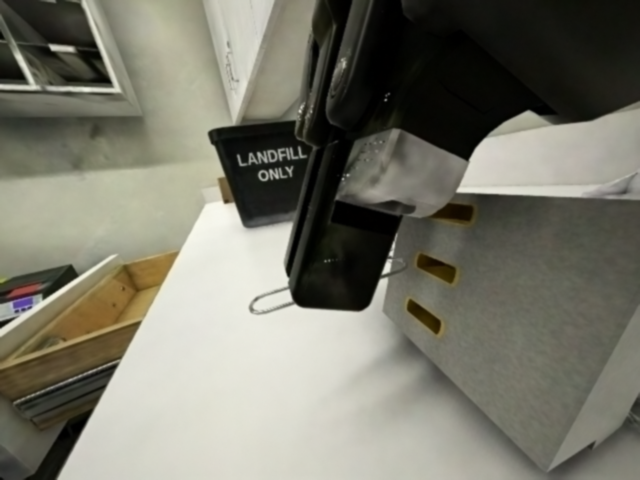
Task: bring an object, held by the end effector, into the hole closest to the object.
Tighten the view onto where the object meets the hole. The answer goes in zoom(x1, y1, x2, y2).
zoom(370, 200, 470, 300)
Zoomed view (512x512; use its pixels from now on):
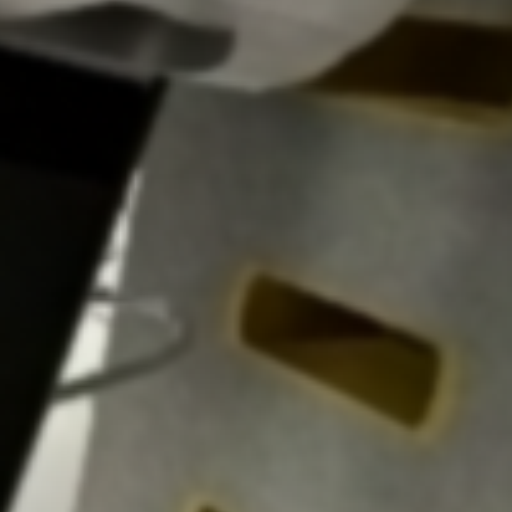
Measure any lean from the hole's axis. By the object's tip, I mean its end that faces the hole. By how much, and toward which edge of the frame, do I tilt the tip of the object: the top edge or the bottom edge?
14° toward the bottom edge
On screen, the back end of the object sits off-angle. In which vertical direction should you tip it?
Up
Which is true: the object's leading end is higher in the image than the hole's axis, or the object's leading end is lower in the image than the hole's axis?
Higher
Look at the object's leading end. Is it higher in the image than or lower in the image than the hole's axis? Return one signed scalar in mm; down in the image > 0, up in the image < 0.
-2.7
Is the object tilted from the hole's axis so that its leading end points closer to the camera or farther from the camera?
Closer
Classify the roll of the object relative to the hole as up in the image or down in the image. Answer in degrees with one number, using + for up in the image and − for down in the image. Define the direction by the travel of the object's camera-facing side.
-1
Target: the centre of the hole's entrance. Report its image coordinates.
(329, 343)
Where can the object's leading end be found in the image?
(176, 308)
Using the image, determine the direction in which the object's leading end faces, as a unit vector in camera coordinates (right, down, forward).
[0.94, -0.24, 0.23]
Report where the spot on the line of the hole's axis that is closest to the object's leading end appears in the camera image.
(175, 351)
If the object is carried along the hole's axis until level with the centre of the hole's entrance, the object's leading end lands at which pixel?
(331, 303)
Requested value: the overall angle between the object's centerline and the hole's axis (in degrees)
15
